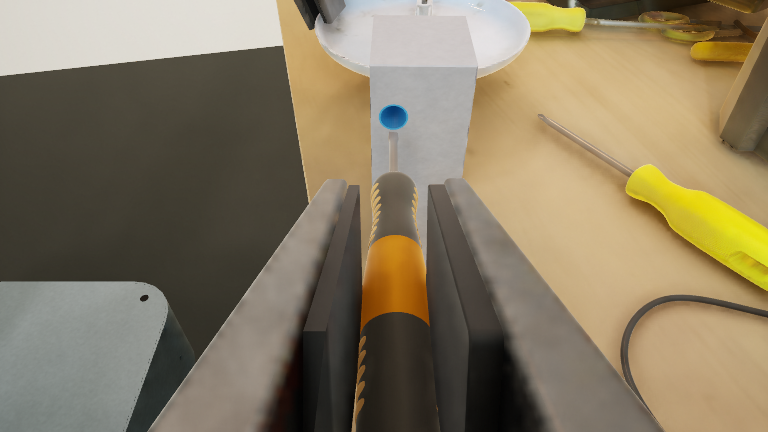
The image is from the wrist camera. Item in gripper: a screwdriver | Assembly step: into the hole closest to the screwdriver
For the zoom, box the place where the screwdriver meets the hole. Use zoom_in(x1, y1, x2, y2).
zoom_in(310, 50, 460, 200)
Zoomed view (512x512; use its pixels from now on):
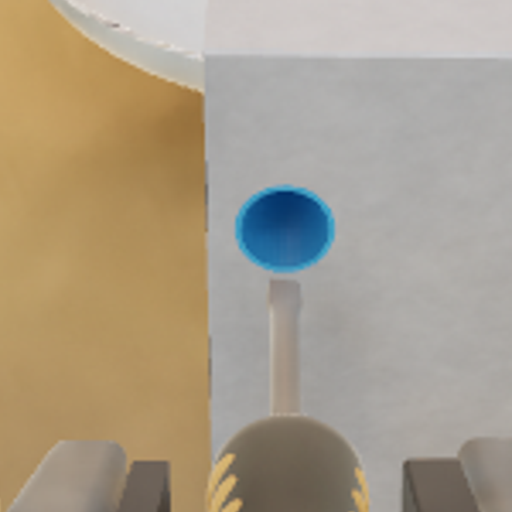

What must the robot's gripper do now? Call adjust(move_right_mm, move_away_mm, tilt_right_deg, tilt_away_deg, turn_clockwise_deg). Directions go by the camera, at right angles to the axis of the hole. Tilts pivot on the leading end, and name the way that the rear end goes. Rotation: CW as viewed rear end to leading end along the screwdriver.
adjust(0.0, 2.0, -1, 11, 0)

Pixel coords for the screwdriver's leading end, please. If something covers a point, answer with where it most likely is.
(284, 283)

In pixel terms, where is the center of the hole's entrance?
(285, 229)

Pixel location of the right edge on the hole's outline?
(329, 230)

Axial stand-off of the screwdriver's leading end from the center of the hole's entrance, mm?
13.1 mm

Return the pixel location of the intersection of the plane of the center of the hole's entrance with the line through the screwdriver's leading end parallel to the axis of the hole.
(285, 214)

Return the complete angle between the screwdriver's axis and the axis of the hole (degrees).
11.5
